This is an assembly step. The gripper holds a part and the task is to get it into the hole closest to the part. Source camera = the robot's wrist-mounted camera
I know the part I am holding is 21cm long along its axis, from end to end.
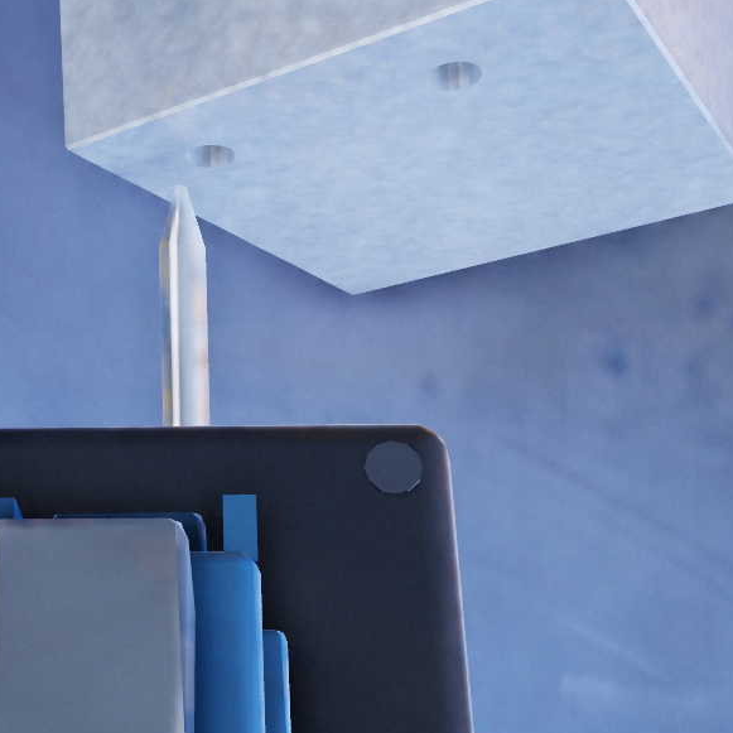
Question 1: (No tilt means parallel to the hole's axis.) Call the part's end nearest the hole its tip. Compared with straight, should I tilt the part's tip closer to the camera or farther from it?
Farther from the camera.
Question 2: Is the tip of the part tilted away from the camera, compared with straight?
No
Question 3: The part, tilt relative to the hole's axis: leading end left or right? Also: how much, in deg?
1 deg right
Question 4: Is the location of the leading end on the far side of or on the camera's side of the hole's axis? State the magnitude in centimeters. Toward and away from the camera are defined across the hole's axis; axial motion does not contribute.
0.34 cm to the camera's side
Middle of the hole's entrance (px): x=210, y=156
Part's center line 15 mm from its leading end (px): x=183, y=301
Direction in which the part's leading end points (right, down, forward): [-0.02, -1.00, 0.04]
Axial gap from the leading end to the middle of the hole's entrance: 0.55 cm
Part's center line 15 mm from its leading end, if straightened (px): x=185, y=300
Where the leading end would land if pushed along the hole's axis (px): x=178, y=145
